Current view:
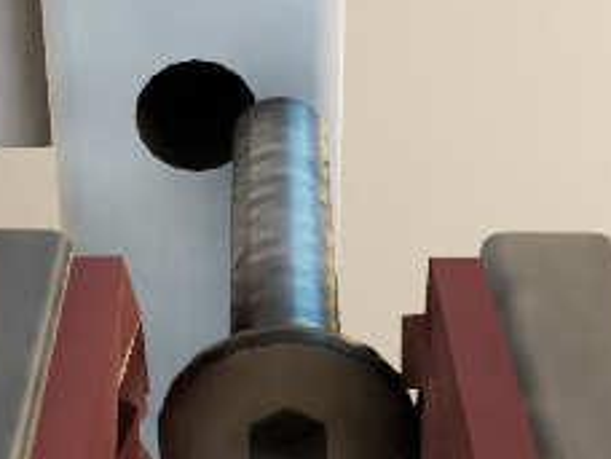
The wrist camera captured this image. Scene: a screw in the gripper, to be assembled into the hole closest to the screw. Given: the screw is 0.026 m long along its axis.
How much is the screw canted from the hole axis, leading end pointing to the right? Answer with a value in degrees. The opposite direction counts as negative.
2
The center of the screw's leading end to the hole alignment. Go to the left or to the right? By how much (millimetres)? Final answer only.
Left, 4 mm
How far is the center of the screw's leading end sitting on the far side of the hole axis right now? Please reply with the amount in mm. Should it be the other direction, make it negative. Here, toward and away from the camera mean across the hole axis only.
0
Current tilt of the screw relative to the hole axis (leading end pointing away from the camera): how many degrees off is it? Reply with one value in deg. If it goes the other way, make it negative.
0
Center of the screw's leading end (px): [279, 133]
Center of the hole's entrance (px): [196, 116]
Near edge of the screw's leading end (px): [278, 90]
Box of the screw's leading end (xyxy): [233, 90, 326, 175]
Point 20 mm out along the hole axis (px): [197, 331]
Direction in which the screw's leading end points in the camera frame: [0.00, -0.60, 0.80]
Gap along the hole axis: 3 mm
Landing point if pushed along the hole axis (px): [277, 110]
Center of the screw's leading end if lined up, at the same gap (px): [196, 140]
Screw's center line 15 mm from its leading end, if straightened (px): [293, 293]
